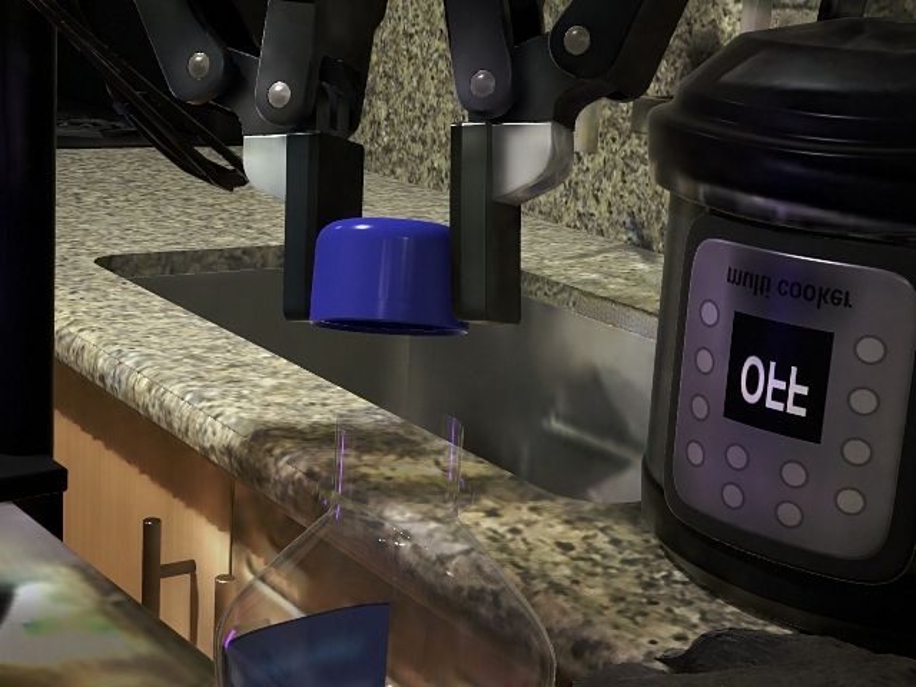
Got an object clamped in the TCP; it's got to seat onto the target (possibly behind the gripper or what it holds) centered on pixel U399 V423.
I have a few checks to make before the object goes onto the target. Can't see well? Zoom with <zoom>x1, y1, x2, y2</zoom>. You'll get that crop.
<zoom>240, 160, 560, 480</zoom>
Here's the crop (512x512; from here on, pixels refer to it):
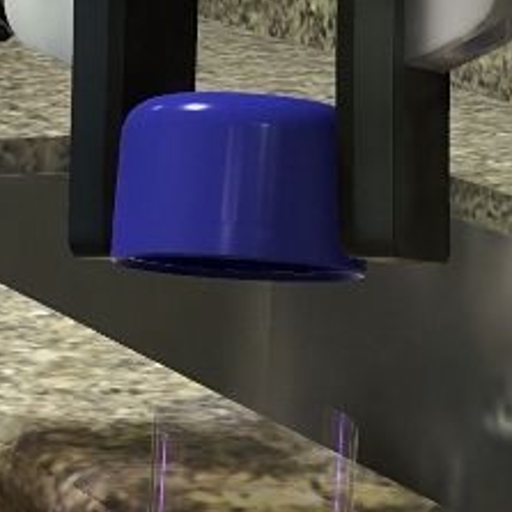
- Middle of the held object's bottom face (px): x=239, y=270
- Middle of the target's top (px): x=255, y=422
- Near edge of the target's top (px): x=254, y=454
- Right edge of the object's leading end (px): x=367, y=277
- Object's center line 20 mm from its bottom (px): x=248, y=107
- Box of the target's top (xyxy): [153, 392, 357, 454]
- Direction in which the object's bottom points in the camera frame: [-0.05, 1.00, -0.07]
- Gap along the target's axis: 0.0192 m
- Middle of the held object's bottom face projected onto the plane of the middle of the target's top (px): x=230, y=420
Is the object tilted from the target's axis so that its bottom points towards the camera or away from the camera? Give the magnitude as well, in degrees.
Towards, 18°
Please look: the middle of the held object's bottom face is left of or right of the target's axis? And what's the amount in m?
Left, 0.0031 m
